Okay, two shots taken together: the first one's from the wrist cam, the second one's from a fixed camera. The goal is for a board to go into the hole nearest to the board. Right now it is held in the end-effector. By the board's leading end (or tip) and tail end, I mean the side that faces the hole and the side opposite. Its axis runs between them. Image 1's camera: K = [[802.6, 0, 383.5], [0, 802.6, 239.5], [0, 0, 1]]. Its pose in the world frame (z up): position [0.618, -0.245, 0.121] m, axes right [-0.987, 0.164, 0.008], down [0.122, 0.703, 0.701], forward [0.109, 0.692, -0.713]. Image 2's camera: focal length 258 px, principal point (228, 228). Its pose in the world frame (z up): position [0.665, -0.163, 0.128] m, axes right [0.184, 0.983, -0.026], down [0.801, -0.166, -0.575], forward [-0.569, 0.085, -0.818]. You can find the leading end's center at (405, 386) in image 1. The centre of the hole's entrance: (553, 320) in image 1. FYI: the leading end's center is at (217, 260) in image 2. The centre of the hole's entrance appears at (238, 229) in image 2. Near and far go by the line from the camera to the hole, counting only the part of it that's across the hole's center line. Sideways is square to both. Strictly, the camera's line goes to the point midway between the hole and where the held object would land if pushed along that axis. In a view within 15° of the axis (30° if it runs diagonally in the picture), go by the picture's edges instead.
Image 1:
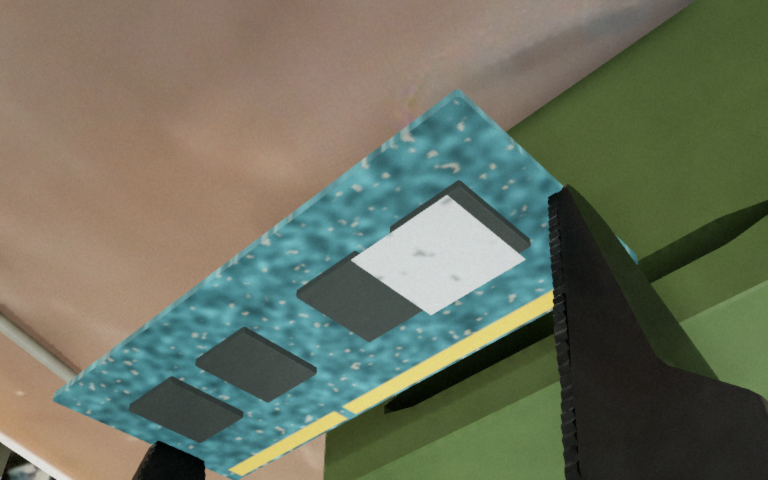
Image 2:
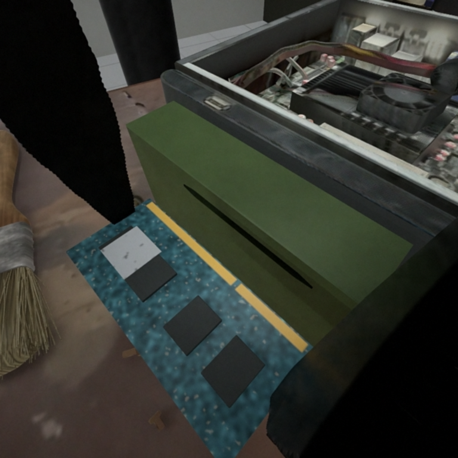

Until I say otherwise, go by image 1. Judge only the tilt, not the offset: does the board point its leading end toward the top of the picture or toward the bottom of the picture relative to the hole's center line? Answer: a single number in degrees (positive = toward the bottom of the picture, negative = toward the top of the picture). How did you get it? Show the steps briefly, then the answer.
Leading end at (405, 386)
20 mm back along its center line: (286, 315)
If it were straight, that would be at (286, 312)
The difference has a component of 2.0 px toward the bottom of the picture
At about 8.8 px/mm, that's 2.0 / 8.8 = 0.2 mm
Its tail end leans asin(0.2 / 20) = 1° that way, so its leading end points toward the top of the picture
Final answer: -1
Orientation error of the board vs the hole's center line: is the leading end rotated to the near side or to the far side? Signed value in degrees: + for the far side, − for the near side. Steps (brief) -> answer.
If it were straight, the board would be seen about 52° from end-on
It's seen about 52° from end-on
Its tail end leans 52 - 52 = 0°
Final answer: 0
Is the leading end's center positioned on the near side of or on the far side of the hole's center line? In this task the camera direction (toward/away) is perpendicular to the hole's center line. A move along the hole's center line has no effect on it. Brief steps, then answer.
Image 1: leading end at (405, 386), hole at (553, 320)
Image 2: leading end at (217, 260), hole at (238, 229)
Let g be the gap along the axis, d the offset away from image 1's camera, and s the offset downward in image 1
s ≈ 19.0 mm
In image 1 it looks 9.1 mm out along the axis: 0.72 g + 0.69 d - 0.07 s = 9.1
In image 2 it looks 2.9 mm across the axis (down is positive): 0.89 d + 0.46 s = 2.9
Solving: g = 20.8 mm, d = -6.6 mm
Final answer: near side
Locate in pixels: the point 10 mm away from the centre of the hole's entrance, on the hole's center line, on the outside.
(512, 288)
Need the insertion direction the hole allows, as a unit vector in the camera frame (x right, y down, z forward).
[0.69, 0.51, 0.51]
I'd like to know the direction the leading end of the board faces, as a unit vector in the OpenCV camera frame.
[0.69, 0.50, 0.52]
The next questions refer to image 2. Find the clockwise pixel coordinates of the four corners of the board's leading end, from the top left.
(149, 198), (315, 349), (314, 350), (150, 200)
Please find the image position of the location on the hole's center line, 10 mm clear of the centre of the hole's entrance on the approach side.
(220, 244)
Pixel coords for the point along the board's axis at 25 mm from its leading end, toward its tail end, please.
(145, 322)
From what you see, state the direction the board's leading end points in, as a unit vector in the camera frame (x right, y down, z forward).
[0.71, -0.58, 0.40]
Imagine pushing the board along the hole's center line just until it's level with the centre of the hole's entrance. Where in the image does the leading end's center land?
(264, 219)
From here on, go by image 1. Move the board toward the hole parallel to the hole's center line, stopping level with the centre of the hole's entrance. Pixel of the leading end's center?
(505, 448)
